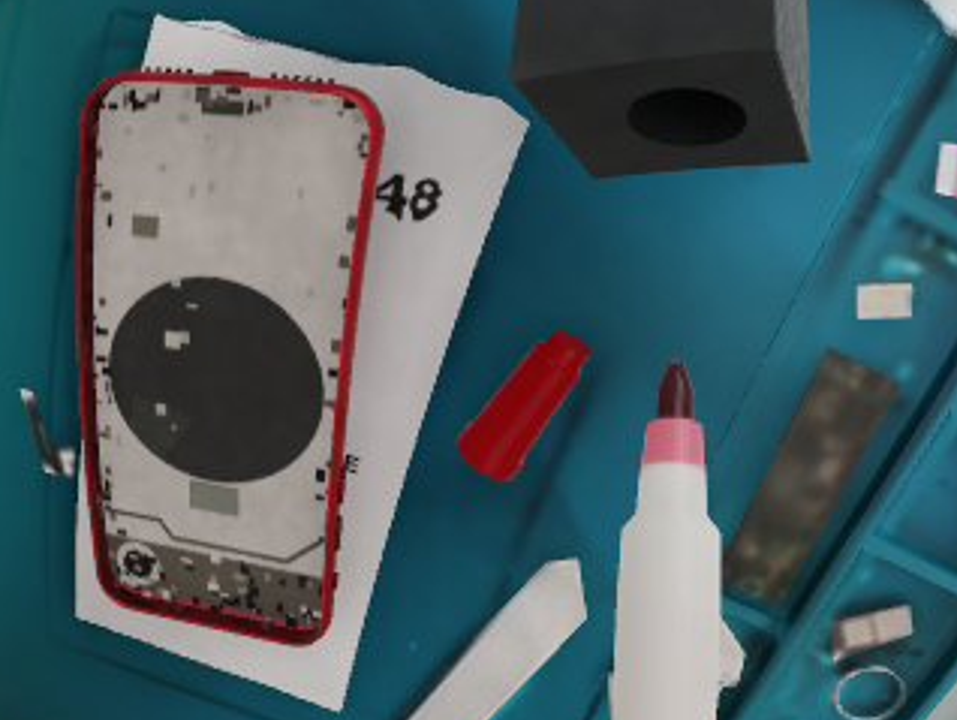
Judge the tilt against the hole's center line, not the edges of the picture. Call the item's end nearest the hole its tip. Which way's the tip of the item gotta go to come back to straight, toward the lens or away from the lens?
Toward
